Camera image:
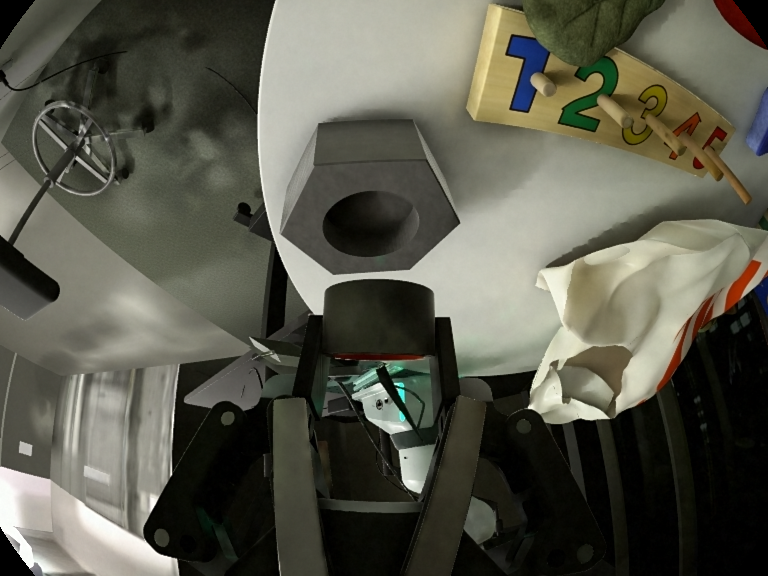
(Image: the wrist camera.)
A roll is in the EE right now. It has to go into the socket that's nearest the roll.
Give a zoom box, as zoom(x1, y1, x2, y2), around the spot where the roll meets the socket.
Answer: zoom(220, 130, 510, 420)
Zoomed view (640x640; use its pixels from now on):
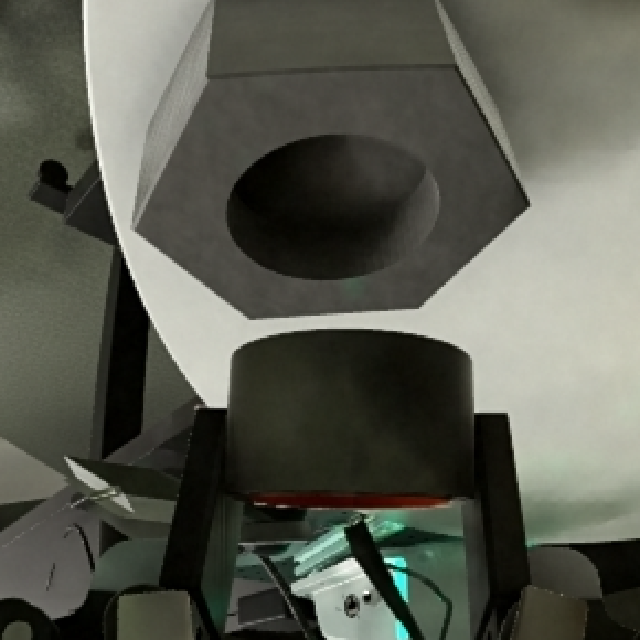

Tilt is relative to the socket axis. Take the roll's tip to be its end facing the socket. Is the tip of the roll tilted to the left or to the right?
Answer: The tip is tilted to the right.

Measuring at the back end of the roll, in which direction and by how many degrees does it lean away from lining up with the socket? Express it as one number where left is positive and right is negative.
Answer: +7°

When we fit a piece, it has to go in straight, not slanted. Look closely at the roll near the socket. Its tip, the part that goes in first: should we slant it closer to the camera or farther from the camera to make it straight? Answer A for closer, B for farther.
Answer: B

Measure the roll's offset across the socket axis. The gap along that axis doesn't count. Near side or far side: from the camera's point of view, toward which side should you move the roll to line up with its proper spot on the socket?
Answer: Near side

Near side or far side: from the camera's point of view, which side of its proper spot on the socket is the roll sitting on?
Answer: Far side

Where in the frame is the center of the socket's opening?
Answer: [333, 215]

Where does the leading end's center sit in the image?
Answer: [351, 364]

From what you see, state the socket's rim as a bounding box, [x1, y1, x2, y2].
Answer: [226, 134, 439, 280]

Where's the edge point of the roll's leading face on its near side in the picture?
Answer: [343, 325]

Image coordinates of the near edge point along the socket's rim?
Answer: [325, 134]

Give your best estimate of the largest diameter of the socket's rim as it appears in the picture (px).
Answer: 214 px

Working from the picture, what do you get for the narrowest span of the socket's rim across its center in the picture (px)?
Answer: 145 px

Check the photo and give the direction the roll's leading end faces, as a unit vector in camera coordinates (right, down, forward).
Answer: [0.01, -0.96, 0.29]

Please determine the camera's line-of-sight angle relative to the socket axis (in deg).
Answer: 47 degrees

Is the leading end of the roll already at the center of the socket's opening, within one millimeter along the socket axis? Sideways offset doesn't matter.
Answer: no

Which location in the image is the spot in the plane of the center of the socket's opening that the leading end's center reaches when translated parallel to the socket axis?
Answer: [337, 222]

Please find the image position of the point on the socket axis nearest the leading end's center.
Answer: [347, 357]

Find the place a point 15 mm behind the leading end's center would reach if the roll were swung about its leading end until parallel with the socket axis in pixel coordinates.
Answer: [358, 436]
